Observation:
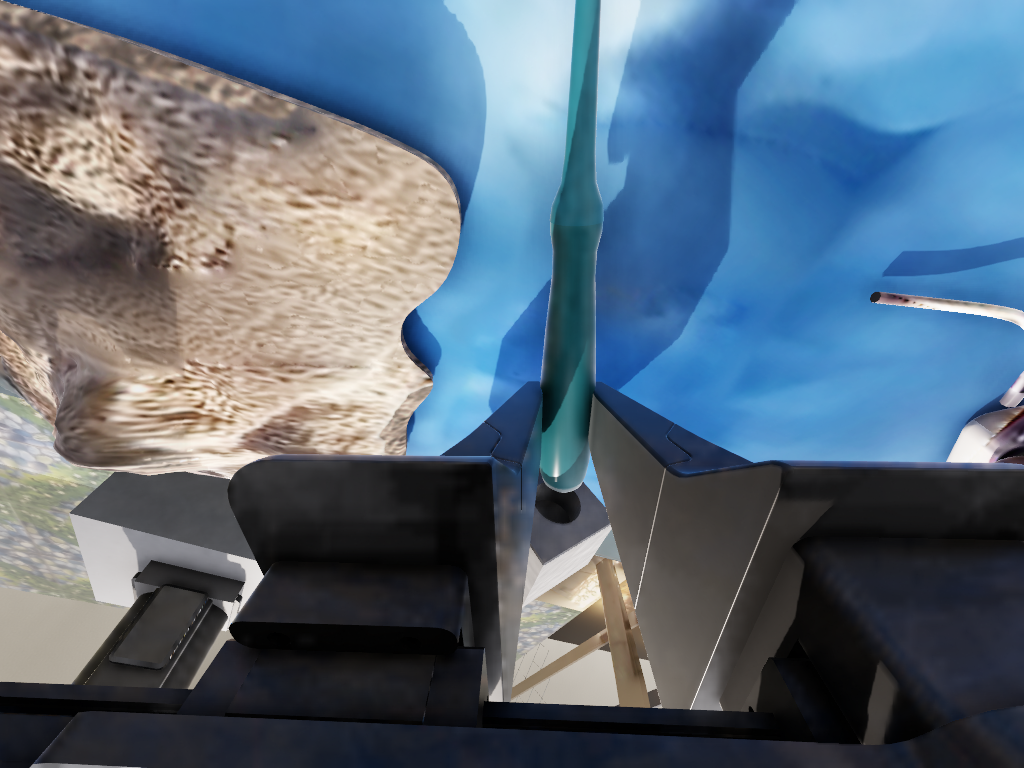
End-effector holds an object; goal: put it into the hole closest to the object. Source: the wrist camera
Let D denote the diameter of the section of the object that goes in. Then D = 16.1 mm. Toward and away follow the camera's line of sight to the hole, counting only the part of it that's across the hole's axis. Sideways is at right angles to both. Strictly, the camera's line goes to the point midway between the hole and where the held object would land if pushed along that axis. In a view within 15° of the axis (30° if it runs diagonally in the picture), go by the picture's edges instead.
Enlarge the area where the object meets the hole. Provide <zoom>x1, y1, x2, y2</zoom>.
<zoom>410, 320, 670, 580</zoom>
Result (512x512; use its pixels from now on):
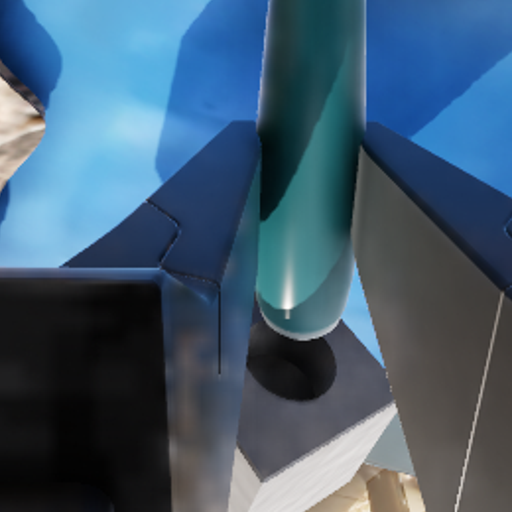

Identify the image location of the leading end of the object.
(300, 314)

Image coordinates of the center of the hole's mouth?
(289, 356)

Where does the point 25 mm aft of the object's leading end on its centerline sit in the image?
(306, 202)

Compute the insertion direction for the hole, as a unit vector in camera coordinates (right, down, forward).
[-0.20, 0.77, 0.60]

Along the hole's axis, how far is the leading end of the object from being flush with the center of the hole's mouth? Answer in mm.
12.5 mm

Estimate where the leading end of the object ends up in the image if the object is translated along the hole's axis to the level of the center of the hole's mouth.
(280, 357)

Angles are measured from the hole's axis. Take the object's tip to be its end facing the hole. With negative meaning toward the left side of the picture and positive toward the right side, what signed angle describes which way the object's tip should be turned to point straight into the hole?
-14°

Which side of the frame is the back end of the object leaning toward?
Left

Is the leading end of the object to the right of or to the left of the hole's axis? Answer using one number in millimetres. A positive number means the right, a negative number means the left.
-1.4

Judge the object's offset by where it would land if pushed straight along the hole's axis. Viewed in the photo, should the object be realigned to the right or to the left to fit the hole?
Right

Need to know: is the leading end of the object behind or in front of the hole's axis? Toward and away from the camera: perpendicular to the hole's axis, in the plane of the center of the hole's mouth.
in front

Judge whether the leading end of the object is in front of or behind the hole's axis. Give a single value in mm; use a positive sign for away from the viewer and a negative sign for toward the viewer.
-1.0
